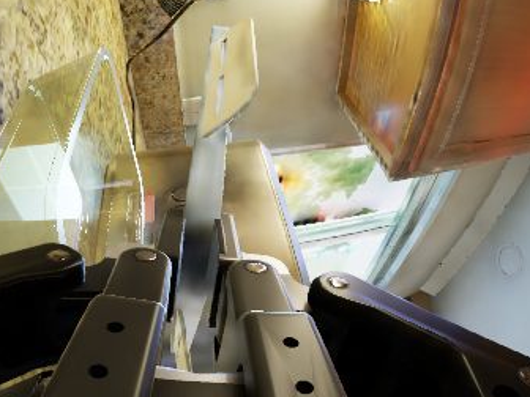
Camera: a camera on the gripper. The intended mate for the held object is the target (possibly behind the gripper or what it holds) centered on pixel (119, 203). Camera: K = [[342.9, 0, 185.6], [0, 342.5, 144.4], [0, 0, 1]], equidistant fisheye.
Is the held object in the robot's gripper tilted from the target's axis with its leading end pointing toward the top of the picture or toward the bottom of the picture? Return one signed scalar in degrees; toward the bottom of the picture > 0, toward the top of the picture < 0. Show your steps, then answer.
Leading end at [191, 195]
20 mm back along its center line: [223, 199]
If it were straight, that would be at [223, 192]
The difference has a component of 7.2 px toward the bottom of the picture
At about 1.57 px/mm, that's 7.2 / 1.57 = 4.6 mm
Its back end leans asin(4.6 / 20) = 13° that way, so its leading end points toward the top of the picture
Final answer: -13
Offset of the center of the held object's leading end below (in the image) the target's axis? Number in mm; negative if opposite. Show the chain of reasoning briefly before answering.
Leading end at [191, 195], target at [119, 203]
Gap along the axis ≈ 46.8 mm
Pushed straight on, it lands at [119, 202]
Its miss has a component of 1.2 px toward the top of the picture
Scale that way ≈ 1.54 px/mm
Offset = 1.2 / 1.54 = 0.8 mm
Final answer: -0.8
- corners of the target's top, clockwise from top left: [106, 31], [145, 192], [142, 362], [41, 236]
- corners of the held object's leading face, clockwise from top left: [214, 10], [196, 178], [169, 358], [175, 255]
